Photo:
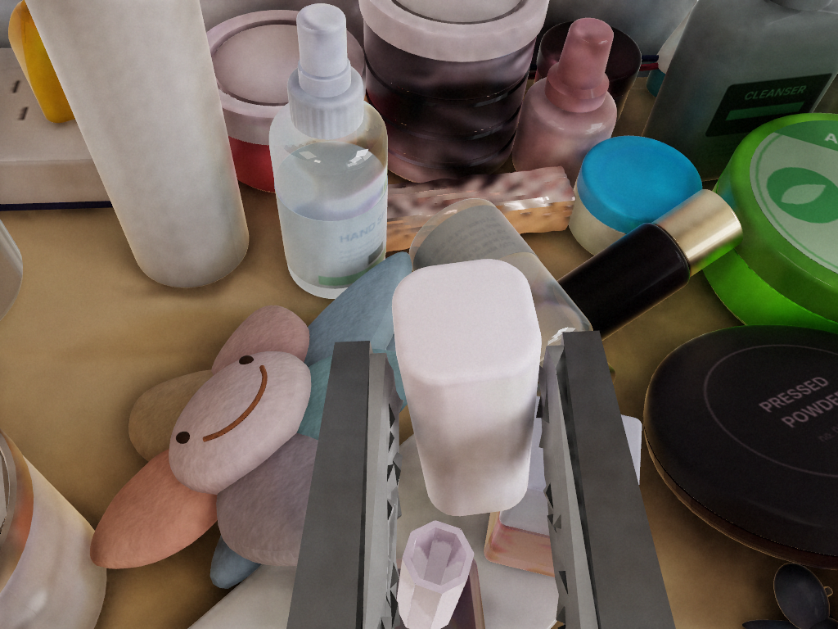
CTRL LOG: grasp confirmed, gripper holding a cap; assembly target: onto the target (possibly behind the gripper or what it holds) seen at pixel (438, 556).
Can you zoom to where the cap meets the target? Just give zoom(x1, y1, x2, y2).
zoom(320, 209, 740, 629)
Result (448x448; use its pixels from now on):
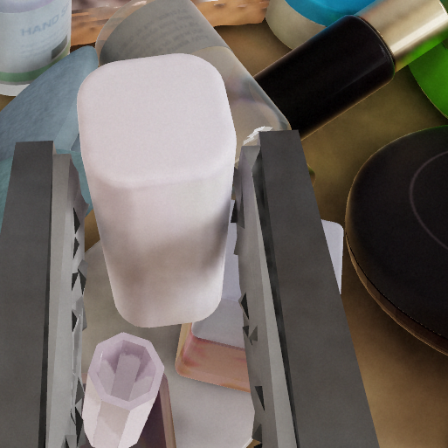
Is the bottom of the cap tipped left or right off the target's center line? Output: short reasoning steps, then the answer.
Bottom at (164, 273)
30 mm back along its center line: (158, 176)
If it were straight, that would be at (194, 174)
The difference has a component of 34.4 px left
At about 8.45 px/mm, that's 34.4 / 8.45 = 4.1 mm
Its rear end leans asin(4.1 / 30) = 8° that way, so its bottom points right
Answer: right
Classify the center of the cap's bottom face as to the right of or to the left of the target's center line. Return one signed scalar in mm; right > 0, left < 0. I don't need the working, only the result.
1.8
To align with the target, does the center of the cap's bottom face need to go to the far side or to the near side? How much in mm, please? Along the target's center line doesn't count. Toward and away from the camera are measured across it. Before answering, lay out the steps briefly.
Bottom at (164, 273), target at (126, 370)
Gap along the axis ≈ 35.0 mm
Pushed straight on, it lands at (142, 347)
Its miss has a component of 26.8 px to the far side
Scale that way ≈ 5.3 px/mm
Offset = 26.8 / 5.3 = 5.1 mm
Answer: 5.1 mm to the near side
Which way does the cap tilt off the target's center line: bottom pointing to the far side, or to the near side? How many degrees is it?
3° to the far side
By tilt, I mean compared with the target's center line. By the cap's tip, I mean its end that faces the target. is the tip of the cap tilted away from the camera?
yes
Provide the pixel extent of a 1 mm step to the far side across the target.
5.4
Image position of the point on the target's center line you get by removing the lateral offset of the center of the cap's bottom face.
(144, 301)
